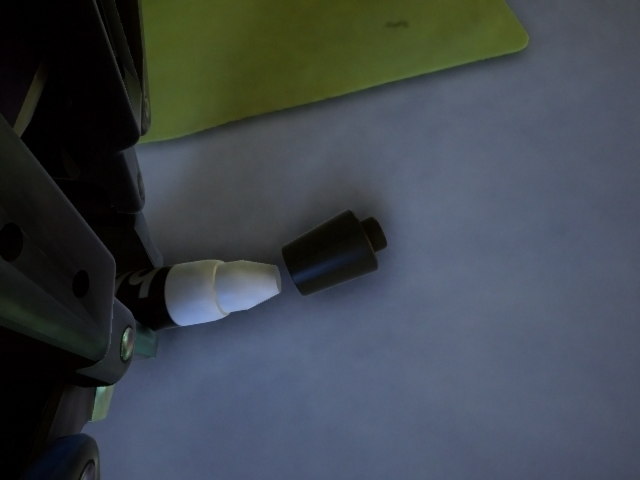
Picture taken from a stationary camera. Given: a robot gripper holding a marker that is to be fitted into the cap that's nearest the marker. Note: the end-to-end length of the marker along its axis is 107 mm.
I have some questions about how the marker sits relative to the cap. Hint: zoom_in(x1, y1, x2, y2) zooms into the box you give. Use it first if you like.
zoom_in(120, 160, 350, 390)
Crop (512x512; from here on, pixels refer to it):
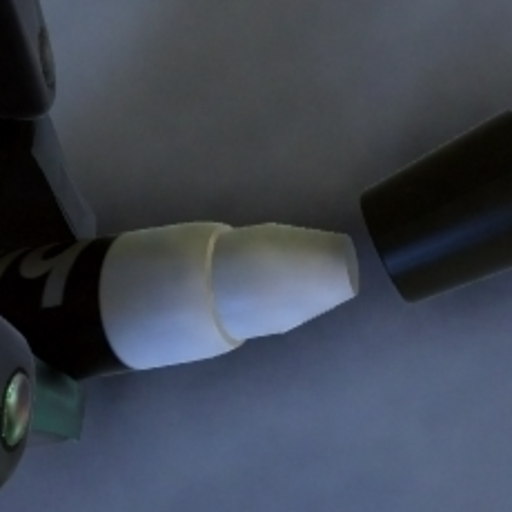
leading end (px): (352, 264)
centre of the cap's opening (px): (386, 247)
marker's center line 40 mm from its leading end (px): (55, 312)
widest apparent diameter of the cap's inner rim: 111 px
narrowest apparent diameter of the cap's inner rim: 17 px
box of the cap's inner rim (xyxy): [361, 197, 409, 299]
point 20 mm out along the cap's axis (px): (248, 311)
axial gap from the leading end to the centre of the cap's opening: 5 mm
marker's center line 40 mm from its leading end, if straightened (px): (79, 392)
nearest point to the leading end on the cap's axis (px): (351, 263)
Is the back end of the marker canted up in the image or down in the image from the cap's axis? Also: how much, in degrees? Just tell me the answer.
up, 16°
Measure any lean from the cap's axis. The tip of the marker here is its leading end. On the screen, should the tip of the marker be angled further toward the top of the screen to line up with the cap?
Yes
